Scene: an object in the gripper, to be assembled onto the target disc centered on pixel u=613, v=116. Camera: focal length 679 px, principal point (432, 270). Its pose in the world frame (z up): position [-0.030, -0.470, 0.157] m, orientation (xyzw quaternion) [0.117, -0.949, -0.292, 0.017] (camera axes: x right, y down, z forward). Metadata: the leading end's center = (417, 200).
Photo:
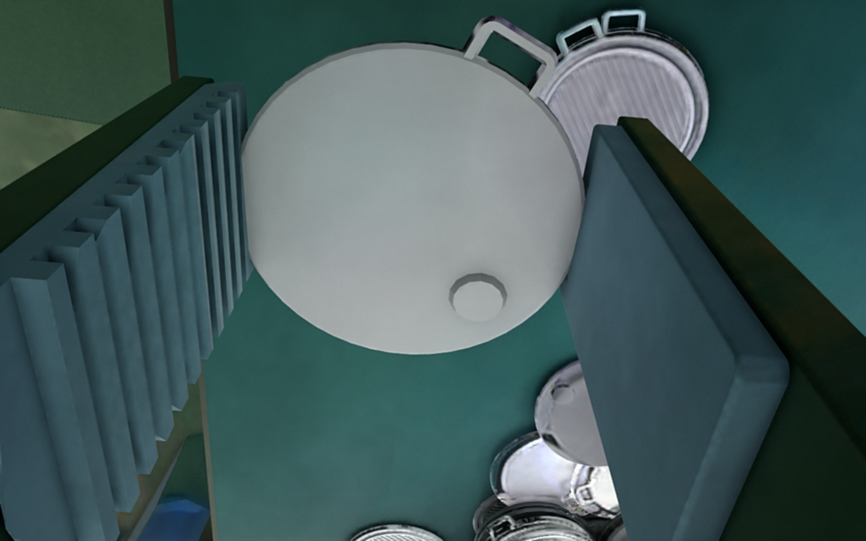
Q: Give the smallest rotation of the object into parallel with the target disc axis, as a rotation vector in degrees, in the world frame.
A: [0, -1, 0]

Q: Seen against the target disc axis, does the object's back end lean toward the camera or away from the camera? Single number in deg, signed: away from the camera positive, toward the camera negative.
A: -1

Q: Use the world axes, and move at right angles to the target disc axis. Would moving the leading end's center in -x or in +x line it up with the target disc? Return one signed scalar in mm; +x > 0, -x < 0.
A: -44.0

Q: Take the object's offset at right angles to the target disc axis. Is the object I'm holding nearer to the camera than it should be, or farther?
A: It's nearer than it should be.

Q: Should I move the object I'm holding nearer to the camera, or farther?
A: I should move it farther.

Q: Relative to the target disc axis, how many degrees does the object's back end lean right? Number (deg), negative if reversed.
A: -1

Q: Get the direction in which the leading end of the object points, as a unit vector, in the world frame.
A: [-0.01, 0.00, -1.00]

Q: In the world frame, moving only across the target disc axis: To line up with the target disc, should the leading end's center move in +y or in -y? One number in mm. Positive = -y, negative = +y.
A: -9.2

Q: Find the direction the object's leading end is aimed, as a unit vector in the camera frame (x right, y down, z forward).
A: [0.05, -0.55, 0.83]

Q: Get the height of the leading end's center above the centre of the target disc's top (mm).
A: 78.8

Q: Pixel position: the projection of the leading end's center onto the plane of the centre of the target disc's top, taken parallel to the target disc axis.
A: (438, 29)
